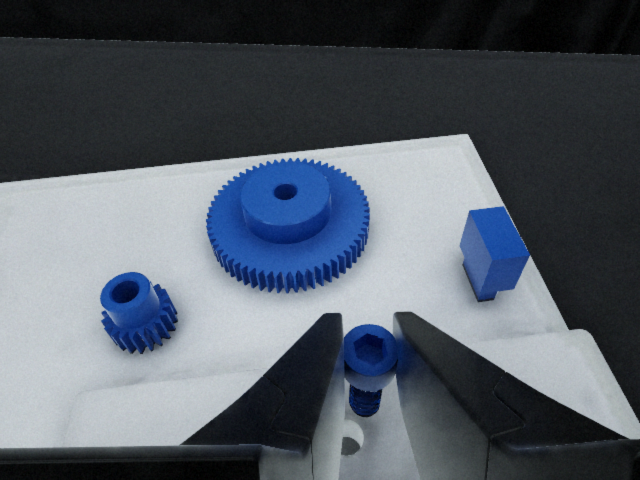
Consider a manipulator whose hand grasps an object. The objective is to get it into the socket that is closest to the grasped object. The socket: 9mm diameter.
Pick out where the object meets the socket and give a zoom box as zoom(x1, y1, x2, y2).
zoom(280, 330, 430, 480)
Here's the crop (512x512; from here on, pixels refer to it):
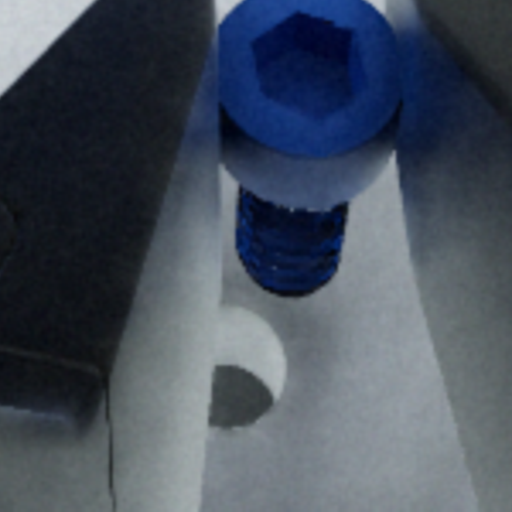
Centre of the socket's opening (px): (225, 365)
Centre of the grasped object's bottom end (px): (288, 245)
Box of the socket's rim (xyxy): [167, 305, 284, 427]
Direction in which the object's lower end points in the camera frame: [0.03, 0.66, 0.75]
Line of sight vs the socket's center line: 18°
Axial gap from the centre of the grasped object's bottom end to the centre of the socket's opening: 8.0 mm
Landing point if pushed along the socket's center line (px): (285, 285)
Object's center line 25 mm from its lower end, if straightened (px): (300, 89)
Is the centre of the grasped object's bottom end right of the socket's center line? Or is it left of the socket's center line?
Right
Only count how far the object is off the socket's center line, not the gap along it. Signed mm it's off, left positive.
-4.3 mm
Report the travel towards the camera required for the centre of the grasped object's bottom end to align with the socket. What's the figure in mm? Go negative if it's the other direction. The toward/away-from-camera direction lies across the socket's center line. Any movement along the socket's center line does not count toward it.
6.5
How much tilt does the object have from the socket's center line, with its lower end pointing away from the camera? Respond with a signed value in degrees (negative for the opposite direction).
-1
